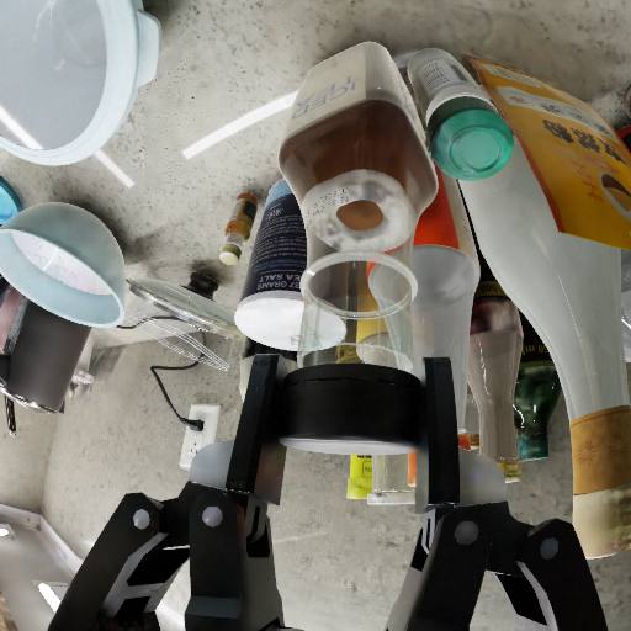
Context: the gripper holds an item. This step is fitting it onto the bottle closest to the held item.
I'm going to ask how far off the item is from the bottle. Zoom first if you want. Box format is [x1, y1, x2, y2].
[280, 300, 490, 510]
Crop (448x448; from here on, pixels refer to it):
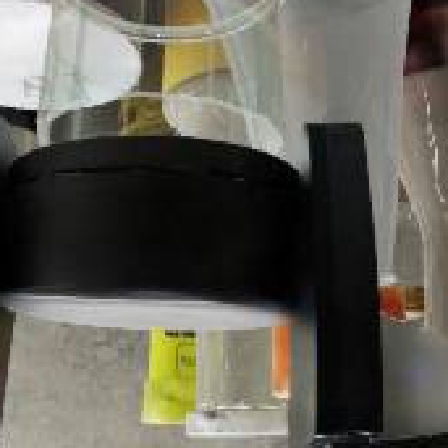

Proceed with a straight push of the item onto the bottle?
Yes. It's lined up and straight, so push it straight on.

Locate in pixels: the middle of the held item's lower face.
(155, 184)

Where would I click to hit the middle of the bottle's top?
(158, 144)

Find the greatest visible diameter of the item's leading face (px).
294

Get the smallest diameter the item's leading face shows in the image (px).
88

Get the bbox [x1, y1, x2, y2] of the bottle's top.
[36, 91, 284, 181]

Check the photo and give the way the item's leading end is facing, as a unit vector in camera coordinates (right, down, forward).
[0.09, -0.87, 0.49]

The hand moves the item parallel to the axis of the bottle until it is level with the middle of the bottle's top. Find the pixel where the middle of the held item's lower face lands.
(157, 144)

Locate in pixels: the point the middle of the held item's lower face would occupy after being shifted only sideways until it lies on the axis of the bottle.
(156, 184)

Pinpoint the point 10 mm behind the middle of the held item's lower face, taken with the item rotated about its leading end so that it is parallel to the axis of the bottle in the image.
(150, 256)
